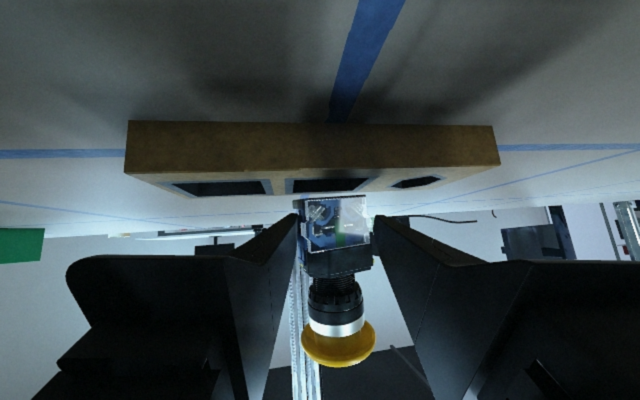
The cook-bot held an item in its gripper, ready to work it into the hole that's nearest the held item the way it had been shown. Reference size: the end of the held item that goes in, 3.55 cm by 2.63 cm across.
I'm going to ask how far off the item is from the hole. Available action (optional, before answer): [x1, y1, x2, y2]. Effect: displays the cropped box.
[150, 120, 430, 400]
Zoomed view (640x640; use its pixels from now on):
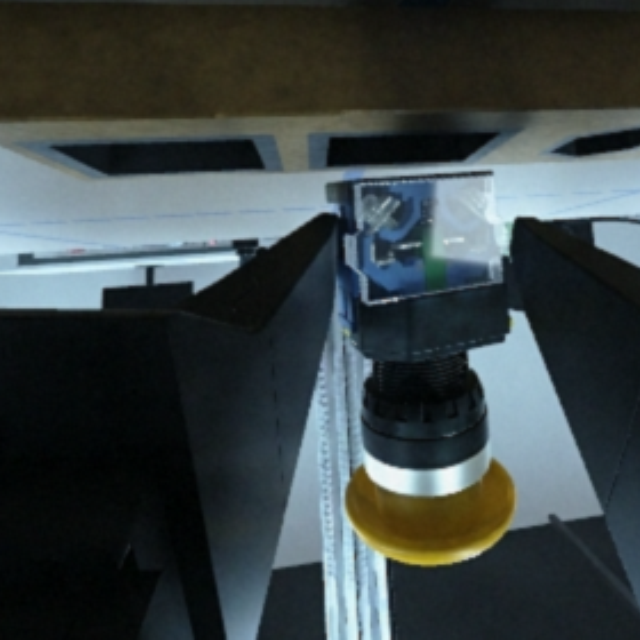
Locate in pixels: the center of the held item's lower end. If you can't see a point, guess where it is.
[405, 176]
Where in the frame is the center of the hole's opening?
[405, 151]
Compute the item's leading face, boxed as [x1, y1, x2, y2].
[321, 169, 499, 183]
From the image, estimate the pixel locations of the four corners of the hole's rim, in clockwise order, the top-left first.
[329, 137], [502, 132], [463, 161], [325, 166]
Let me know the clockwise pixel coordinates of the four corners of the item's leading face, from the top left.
[321, 183], [352, 179], [499, 169], [443, 175]
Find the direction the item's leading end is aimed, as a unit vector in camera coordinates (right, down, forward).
[-0.07, -1.00, 0.01]
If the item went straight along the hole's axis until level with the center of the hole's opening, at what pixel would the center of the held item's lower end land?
[403, 151]
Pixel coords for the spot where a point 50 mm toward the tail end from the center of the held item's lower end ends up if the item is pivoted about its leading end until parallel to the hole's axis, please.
[424, 407]
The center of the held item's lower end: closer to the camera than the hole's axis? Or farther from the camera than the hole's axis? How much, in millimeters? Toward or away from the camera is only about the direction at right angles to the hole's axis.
Unclear from this view: probably between 4.0 mm closer and 6.0 mm farther. I'd look again from closer, or from another side.
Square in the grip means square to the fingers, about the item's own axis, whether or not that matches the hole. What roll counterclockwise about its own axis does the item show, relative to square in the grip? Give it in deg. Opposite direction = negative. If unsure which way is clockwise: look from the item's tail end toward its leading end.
-19
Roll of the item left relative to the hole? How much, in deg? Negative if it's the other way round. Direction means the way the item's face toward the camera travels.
-11
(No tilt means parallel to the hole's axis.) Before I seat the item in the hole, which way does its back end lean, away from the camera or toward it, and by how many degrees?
Away from the camera, by 10 degrees.
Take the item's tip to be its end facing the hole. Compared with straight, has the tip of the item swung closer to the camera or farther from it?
closer
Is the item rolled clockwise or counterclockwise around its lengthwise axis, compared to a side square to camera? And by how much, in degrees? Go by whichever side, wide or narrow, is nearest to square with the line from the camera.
Clockwise, 23°
